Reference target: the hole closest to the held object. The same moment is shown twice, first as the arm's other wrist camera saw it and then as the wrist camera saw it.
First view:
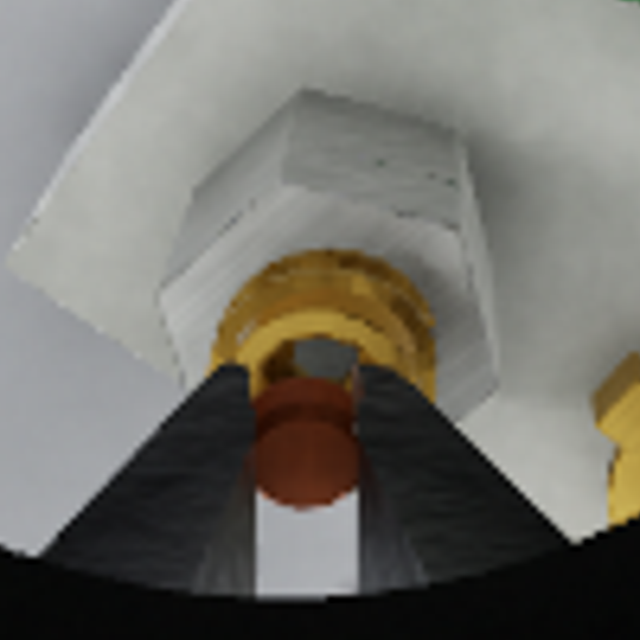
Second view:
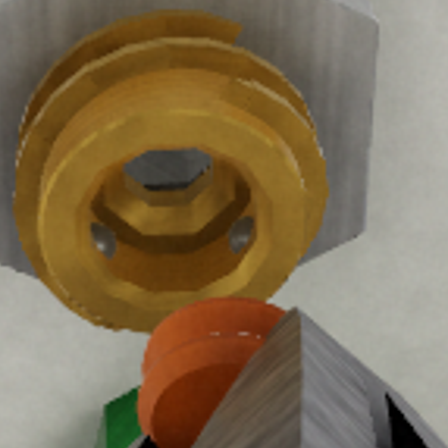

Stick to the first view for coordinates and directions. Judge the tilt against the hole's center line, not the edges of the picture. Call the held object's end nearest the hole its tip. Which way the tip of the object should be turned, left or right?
It should be turned to the right.
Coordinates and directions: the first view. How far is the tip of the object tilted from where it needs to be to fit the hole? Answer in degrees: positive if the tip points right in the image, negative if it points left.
-5.4°
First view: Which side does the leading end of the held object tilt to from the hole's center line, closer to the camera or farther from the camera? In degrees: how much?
Closer, 3.9 degrees
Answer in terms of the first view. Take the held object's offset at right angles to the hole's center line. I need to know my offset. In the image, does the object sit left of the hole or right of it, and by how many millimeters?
Left of it, 1.1 mm
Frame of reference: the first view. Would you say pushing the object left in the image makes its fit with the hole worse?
Yes
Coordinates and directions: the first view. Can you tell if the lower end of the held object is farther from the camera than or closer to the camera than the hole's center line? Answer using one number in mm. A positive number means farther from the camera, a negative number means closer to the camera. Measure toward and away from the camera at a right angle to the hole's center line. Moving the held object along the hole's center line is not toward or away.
-3.8
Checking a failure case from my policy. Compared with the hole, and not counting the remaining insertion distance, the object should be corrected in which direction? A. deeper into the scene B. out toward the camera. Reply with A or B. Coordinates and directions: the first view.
A
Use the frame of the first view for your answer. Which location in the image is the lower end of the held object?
(304, 423)
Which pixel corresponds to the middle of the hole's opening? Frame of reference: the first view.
(319, 398)
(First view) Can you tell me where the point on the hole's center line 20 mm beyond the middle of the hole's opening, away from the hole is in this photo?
(305, 500)
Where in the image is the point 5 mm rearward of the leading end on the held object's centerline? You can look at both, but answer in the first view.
(305, 453)
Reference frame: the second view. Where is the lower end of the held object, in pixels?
(232, 356)
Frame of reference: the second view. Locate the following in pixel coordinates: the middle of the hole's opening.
(173, 230)
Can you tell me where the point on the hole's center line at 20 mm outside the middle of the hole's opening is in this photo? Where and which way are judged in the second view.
(192, 405)
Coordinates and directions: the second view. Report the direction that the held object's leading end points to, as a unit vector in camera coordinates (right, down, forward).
[0.05, -0.56, 0.82]
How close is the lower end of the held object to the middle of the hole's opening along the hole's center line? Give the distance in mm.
12.4 mm
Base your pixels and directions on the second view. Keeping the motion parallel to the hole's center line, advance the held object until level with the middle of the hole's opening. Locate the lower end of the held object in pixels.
(217, 254)
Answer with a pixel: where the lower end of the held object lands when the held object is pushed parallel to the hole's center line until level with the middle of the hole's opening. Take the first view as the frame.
(313, 364)
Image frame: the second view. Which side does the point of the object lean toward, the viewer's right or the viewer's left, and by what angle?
The viewer's right, 6.7°
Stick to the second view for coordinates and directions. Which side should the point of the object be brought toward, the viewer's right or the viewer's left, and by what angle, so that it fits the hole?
The viewer's left, 6.7°
